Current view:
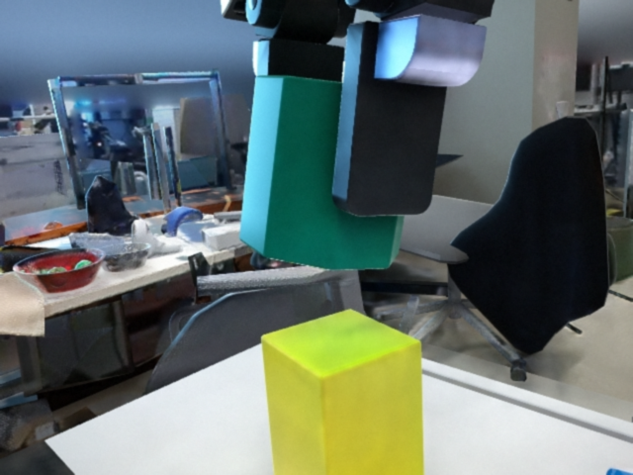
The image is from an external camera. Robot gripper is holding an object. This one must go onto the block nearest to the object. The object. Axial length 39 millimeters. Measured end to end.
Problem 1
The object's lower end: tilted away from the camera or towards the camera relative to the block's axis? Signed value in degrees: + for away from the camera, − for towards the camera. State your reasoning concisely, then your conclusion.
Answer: If it were straight, the object would be seen about 75° from end-on
It's seen about 77° from end-on
Its back end leans 77 - 75 = 2° away from the camera, so its lower end points towards the camera
Final answer: -2

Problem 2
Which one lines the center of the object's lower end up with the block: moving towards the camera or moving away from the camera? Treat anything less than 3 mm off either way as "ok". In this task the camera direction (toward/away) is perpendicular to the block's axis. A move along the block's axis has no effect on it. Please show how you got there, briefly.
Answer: Lower end at [320, 248], block at [338, 337]
Gap along the axis ≈ 21.7 mm
Pushed straight on, it lands at [325, 329]
Its miss has a component of 8.7 px away from the camera
Scale that way ≈ 1.57 px/mm
Offset = 8.7 / 1.57 = 5.5 mm
Final answer: Towards

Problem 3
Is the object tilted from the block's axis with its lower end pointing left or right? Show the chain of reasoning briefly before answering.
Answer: Lower end at [320, 248]
30 mm back along its center line: [337, 127]
If it were straight, that would be at [312, 126]
The difference has a component of 24.3 px right
At about 4.2 px/mm, that's 24.3 / 4.2 = 5.8 mm
Its back end leans asin(5.8 / 30) = 11° that way, so its lower end points left
Final answer: Left

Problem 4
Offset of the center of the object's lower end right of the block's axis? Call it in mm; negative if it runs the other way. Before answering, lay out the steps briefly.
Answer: Lower end at [320, 248], block at [338, 337]
Gap along the axis ≈ 21.7 mm
Pushed straight on, it lands at [325, 329]
Its miss has a component of 11.9 px left
Scale that way ≈ 3.93 px/mm
Offset = 11.9 / 3.93 = 3.0 mm
Final answer: -3.0

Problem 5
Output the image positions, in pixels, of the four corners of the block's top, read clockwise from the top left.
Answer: [258, 334], [351, 307], [423, 340], [321, 377]

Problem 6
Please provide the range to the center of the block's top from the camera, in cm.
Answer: 14.4 cm

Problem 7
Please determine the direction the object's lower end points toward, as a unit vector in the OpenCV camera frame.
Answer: [-0.13, 0.97, 0.21]

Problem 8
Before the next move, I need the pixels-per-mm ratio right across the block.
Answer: 4.0

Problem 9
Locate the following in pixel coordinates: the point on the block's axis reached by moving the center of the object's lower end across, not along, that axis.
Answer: [333, 253]
